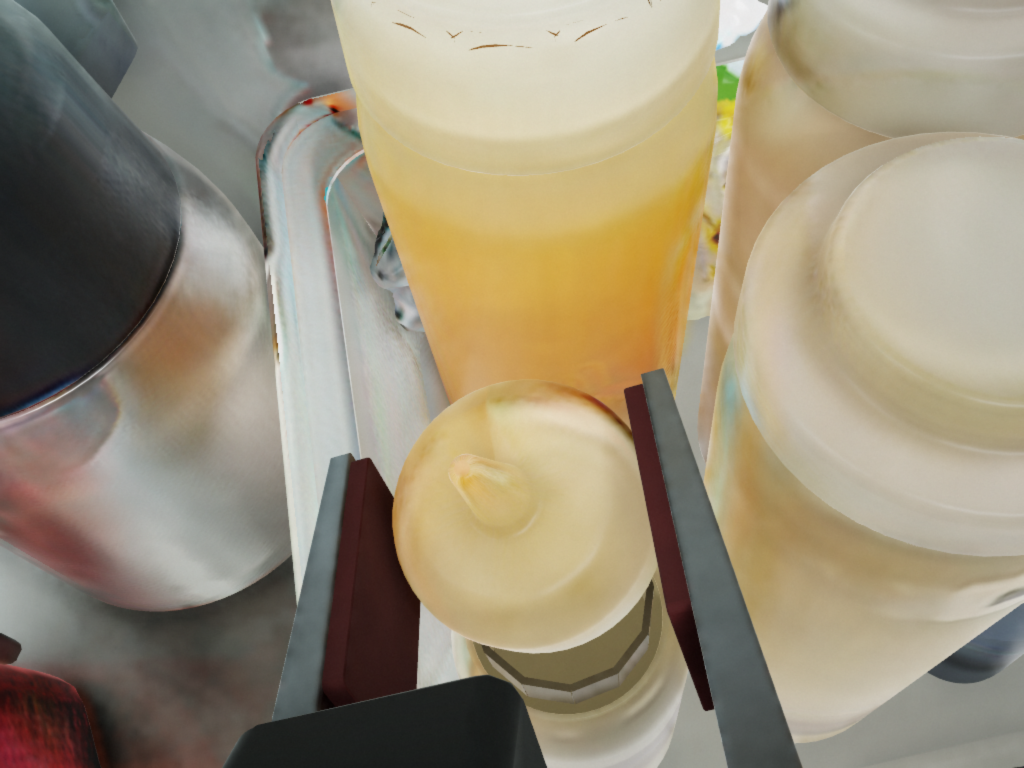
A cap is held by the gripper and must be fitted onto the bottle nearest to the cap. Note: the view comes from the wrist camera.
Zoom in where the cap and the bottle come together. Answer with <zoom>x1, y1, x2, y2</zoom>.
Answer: <zoom>250, 188, 830, 768</zoom>
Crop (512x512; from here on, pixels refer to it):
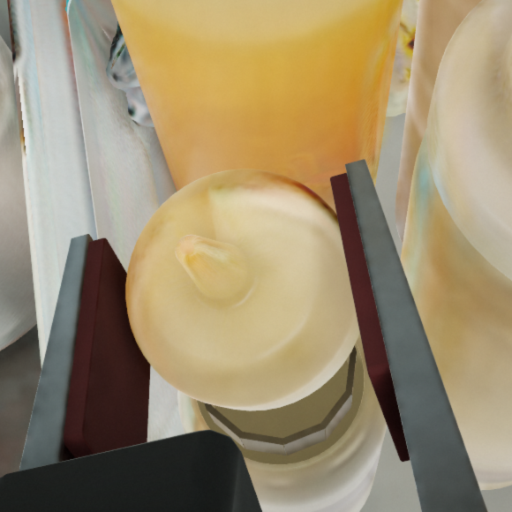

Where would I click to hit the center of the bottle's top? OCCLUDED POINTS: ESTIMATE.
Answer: (274, 360)

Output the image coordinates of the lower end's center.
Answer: (254, 294)

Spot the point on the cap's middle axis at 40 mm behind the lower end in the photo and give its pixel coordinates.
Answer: (189, 249)

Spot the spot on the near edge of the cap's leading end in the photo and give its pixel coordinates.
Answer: (287, 406)

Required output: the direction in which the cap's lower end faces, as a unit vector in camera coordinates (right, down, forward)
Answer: [0.26, 0.30, 0.92]

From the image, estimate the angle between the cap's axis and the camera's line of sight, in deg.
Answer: 17°

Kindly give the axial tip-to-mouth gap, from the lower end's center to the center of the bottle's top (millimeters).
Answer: 35 mm

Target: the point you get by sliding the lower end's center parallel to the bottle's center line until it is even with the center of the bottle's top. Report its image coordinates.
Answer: (268, 347)

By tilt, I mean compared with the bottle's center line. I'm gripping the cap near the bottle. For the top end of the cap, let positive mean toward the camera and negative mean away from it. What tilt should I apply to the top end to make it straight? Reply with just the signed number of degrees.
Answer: -7

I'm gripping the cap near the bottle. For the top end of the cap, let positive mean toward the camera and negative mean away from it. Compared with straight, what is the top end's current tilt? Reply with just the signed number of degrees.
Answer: 7

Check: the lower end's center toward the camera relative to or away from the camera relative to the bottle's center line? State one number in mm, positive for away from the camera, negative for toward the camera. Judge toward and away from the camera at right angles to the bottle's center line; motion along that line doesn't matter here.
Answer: +3

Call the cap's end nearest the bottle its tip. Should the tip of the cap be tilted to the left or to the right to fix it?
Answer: The tip should be tilted to the left.

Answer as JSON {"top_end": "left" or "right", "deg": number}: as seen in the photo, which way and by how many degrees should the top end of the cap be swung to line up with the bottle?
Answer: {"top_end": "right", "deg": 11}
